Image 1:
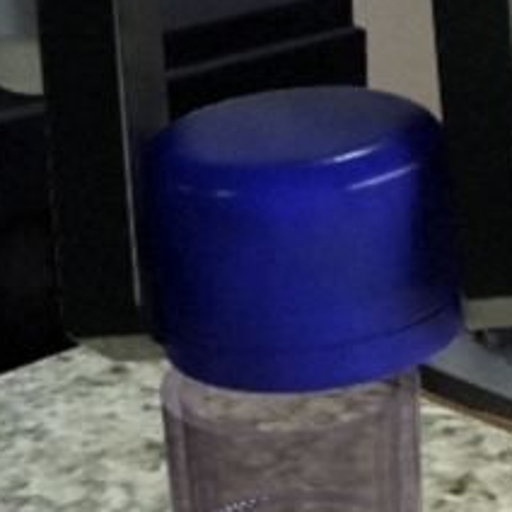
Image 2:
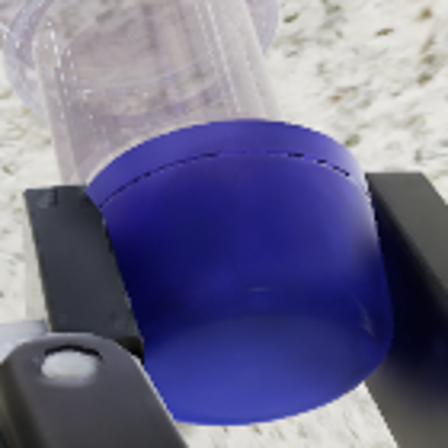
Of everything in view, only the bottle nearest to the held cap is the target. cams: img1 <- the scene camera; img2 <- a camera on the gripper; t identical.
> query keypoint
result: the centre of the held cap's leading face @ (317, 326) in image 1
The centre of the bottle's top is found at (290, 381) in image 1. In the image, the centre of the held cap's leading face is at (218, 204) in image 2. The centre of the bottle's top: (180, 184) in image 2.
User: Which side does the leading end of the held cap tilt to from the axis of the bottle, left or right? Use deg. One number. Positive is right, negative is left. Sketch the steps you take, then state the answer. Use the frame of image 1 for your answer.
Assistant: Leading end at (317, 326)
10 mm back along its center line: (303, 228)
If it were straight, that would be at (312, 227)
The difference has a component of 9.6 px left
At about 10.67 px/mm, that's 9.6 / 10.67 = 0.9 mm
Its tail end leans asin(0.9 / 10) = 5° that way, so its leading end points right
=> +5

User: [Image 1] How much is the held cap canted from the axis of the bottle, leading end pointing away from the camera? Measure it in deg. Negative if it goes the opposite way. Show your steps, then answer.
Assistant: If it were straight, the held cap would be seen about 67° from end-on
It's seen about 67° from end-on
Its tail end leans 67 - 67 = 0°
=> 0

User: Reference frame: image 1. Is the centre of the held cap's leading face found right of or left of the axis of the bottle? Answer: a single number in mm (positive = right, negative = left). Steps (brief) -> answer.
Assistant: Leading end at (317, 326), bottle at (290, 381)
Gap along the axis ≈ 4.7 mm
Pushed straight on, it lands at (319, 371)
Its miss has a component of 29.8 px right
Scale that way ≈ 10.26 px/mm
Offset = 29.8 / 10.26 = 2.9 mm
=> +2.9

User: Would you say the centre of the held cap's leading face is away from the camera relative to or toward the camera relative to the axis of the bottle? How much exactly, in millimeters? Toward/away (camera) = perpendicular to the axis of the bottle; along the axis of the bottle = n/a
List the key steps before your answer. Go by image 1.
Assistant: Image 1: leading end at (317, 326), bottle at (290, 381)
Image 2: leading end at (218, 204), bottle at (180, 184)
Let g be the gap along the axis, d the offset away from image 1's camera, and s the offset to the right in image 1
s ≈ 2.9 mm
In image 1 it looks 5.2 mm out along the axis: 0.91 g + 0.41 d = 5.2
In image 2 it looks 3.0 mm out along the axis: 0.83 g - 0.55 d + 0.1 s = 3.0
Solving: g = 4.7 mm, d = 2.2 mm
=> 2.2 mm away
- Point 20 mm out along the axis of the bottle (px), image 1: (278, 180)
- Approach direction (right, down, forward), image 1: [0.00, 0.86, 0.51]
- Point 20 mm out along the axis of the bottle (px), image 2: (225, 343)
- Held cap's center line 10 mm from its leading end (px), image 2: (233, 285)
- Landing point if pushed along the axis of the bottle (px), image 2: (208, 168)

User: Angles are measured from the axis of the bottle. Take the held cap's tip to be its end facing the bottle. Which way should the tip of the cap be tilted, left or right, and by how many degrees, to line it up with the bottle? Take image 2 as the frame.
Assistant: Left, 5 degrees

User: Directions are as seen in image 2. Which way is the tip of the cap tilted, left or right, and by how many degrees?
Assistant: Right, 5 degrees

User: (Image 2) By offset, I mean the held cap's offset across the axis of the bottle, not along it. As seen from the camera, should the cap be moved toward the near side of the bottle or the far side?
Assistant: far
